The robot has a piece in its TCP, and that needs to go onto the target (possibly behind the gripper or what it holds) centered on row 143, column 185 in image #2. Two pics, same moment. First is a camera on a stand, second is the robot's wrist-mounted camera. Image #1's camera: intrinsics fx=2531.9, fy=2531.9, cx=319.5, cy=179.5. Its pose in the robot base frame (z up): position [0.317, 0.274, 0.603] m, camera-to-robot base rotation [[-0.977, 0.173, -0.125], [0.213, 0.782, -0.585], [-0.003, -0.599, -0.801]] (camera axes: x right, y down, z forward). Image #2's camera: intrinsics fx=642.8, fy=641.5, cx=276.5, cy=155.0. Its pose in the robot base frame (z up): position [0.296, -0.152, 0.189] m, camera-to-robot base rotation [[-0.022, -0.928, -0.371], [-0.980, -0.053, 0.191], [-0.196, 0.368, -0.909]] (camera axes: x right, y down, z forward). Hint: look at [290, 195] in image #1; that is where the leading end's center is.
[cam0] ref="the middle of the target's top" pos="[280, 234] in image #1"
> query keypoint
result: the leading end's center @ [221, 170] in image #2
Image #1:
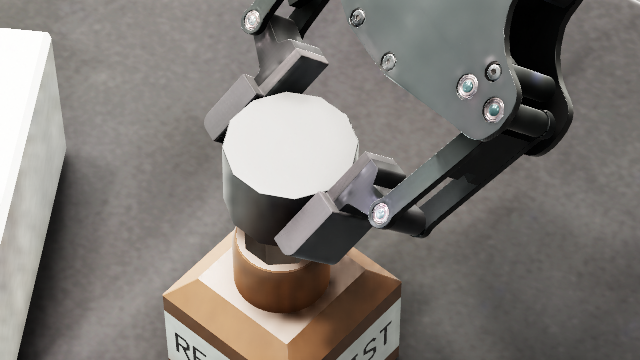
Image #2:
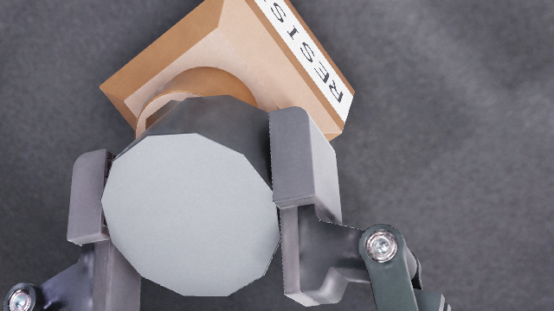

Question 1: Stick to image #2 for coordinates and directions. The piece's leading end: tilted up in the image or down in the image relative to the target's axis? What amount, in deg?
Up, 1°

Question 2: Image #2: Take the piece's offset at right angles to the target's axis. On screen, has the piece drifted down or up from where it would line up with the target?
Down

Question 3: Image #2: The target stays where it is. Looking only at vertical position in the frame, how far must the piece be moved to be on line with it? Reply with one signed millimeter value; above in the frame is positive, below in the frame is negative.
+4.2 mm
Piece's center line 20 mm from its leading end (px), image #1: [290, 149]
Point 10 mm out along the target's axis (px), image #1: [280, 212]
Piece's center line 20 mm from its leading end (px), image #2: [192, 214]
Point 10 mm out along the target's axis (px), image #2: [170, 160]
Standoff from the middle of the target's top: 3.9 mm
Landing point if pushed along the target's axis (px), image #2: [226, 164]
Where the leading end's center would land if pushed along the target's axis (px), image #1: [290, 204]
